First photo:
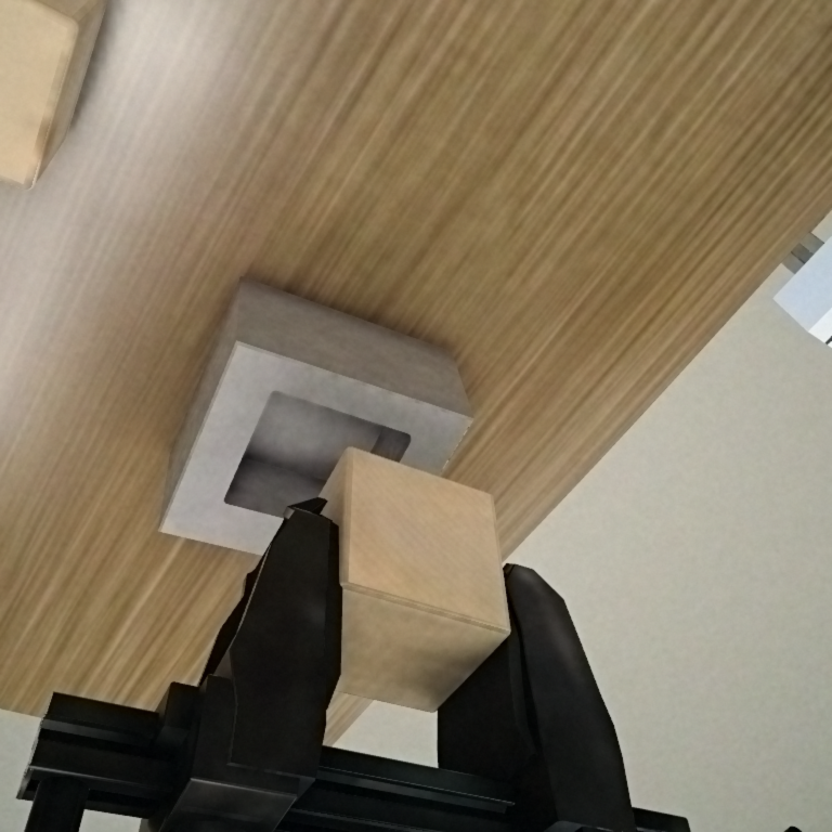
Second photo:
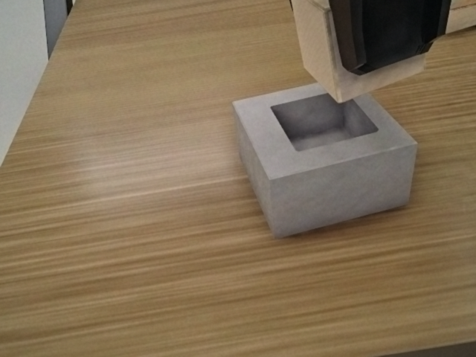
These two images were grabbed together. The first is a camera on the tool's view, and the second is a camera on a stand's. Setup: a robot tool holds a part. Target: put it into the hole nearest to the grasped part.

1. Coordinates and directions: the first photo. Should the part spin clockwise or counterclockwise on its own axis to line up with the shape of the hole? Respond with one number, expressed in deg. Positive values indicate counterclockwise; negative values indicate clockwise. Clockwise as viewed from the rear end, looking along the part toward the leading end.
-1
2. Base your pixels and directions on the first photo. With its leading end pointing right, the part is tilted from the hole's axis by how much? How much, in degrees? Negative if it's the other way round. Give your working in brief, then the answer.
Leading end at (391, 519)
20 mm back along its center line: (392, 605)
If it were straight, that would be at (404, 597)
The difference has a component of 13.2 px left
At about 5.72 px/mm, that's 13.2 / 5.72 = 2.3 mm
Its rear end leans asin(2.3 / 20) = 7° that way, so its leading end points right
Answer: 7
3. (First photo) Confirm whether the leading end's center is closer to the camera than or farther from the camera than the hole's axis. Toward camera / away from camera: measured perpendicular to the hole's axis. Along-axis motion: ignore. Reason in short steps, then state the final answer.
The first photo: leading end at (391, 519), hole at (318, 468)
The second photo: leading end at (361, 69), hole at (322, 118)
Let g be the gap along the axis, d the offset away from the first photo's camera, and s the offset to the right in the first photo
s ≈ 13.6 mm
In the first photo it looks 10.8 mm out along the axis: 0.63 g + 0.77 d - 0.05 s = 10.8
In the second photo it looks 15.8 mm out along the axis: 0.84 g - 0.42 d - 0.34 s = 15.8
Solving: g = 22.5 mm, d = -3.5 mm
Answer: Closer
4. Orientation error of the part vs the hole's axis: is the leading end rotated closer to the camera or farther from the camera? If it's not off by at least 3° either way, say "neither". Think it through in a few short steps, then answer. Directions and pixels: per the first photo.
If it were straight, the part would be seen about 43° from end-on
It's seen about 49° from end-on
Its rear end leans 49 - 43 = 6° farther from the camera, so its leading end points closer to the camera
Answer: Closer
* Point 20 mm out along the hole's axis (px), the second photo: (322, 69)
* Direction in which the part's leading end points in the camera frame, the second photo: [0.26, 0.75, 0.60]
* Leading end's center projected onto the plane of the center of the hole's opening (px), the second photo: (358, 126)
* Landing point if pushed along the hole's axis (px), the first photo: (378, 448)
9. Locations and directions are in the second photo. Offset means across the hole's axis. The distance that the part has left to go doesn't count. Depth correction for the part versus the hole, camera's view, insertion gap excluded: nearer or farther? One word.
farther
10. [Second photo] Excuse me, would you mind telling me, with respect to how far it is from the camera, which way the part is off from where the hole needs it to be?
Too near the camera
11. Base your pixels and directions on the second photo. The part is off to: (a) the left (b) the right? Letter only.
b
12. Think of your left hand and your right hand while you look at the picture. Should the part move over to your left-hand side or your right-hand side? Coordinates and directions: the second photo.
It should move over to the left-hand side.
